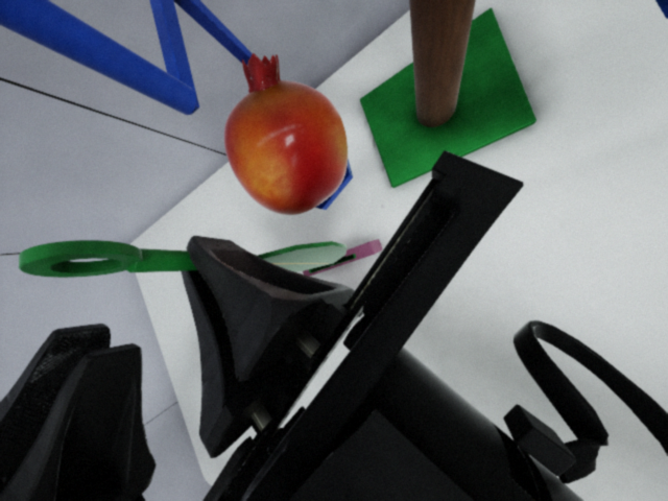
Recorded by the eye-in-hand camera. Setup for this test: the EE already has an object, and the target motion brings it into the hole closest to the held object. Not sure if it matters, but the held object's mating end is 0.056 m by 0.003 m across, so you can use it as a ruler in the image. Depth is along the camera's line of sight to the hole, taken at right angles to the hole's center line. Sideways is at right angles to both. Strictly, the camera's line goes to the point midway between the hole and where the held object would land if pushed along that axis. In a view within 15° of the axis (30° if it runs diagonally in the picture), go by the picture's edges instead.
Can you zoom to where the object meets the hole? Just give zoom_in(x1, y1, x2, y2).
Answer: zoom_in(100, 180, 400, 480)
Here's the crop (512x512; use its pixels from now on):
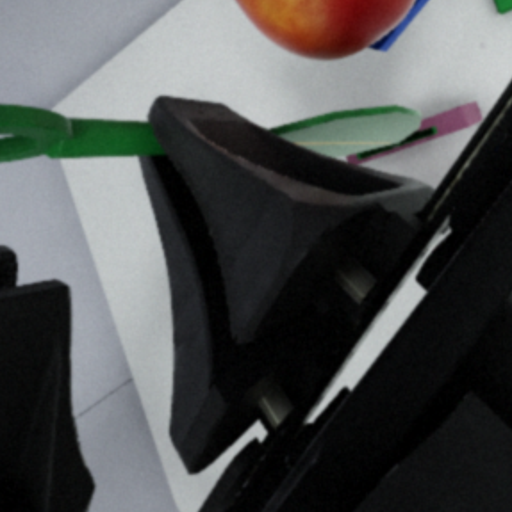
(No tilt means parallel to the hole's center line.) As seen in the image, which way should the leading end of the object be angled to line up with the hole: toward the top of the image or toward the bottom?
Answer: top
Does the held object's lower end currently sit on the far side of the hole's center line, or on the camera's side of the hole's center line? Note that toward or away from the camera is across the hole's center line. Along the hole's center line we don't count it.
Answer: camera's side
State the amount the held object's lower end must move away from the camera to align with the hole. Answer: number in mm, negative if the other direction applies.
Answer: 6
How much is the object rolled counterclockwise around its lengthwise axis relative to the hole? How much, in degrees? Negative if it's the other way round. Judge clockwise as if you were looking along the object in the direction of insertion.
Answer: 1
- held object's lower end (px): (398, 140)
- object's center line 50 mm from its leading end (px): (356, 140)
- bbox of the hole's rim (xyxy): [359, 127, 434, 159]
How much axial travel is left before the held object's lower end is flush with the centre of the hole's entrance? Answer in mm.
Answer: Hard to tell at this size: roughly 0 to 15 mm. A closer look would help.
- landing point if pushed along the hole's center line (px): (401, 139)
